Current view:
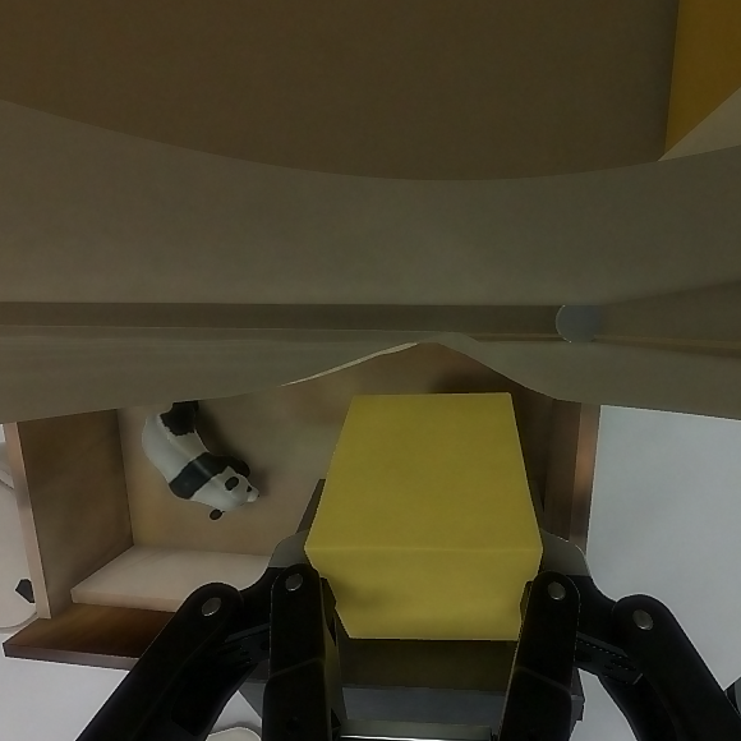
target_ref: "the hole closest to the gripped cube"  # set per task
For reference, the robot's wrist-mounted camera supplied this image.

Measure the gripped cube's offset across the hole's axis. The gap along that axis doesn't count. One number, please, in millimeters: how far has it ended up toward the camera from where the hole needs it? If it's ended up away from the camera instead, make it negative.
+1 mm
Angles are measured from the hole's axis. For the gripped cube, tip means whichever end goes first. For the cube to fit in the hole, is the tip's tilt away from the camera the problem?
Yes
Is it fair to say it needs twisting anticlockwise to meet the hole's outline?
No
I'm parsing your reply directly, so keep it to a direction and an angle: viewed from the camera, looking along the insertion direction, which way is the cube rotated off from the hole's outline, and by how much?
counterclockwise 2°
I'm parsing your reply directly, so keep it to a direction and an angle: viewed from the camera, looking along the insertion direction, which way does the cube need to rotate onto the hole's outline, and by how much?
clockwise 2°
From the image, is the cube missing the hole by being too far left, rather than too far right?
No
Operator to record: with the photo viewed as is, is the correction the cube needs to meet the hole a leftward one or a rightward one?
Leftward
